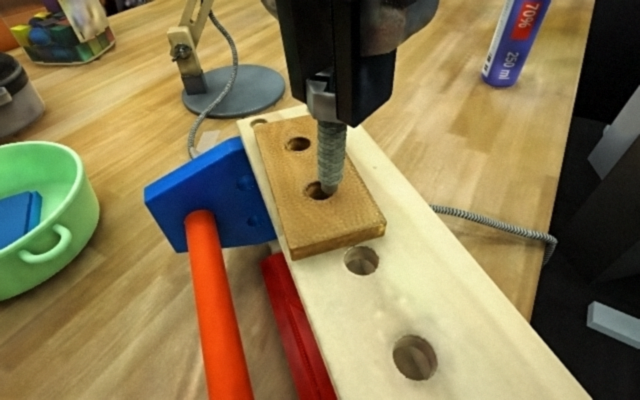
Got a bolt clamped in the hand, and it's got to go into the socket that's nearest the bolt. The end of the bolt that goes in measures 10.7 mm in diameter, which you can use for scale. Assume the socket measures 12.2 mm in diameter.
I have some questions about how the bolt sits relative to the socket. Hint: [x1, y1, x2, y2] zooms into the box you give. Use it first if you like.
[260, 110, 380, 230]
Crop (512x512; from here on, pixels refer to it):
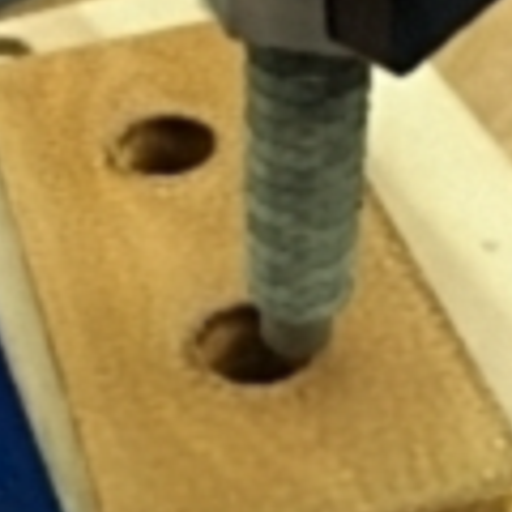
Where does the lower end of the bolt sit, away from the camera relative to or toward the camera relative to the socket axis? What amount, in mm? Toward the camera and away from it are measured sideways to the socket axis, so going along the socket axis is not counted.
Toward, 2 mm
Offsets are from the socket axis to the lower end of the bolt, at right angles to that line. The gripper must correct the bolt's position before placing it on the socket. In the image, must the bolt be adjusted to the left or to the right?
To the left
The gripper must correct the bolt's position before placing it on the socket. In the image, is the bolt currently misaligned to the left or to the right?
To the right
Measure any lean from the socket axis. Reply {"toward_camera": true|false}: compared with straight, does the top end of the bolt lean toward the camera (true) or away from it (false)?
{"toward_camera": true}
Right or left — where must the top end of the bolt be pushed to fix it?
It must be pushed to the left.
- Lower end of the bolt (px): (297, 334)
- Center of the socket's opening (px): (256, 341)
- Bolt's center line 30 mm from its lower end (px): (307, 99)
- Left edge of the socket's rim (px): (198, 343)
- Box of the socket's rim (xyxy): [199, 301, 313, 383]
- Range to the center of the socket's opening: 14.7 cm
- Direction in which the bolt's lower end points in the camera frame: [-0.01, 0.66, 0.75]
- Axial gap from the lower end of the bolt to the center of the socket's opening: 3 mm
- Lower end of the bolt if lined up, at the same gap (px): (255, 323)
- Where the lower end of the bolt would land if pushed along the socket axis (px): (297, 352)
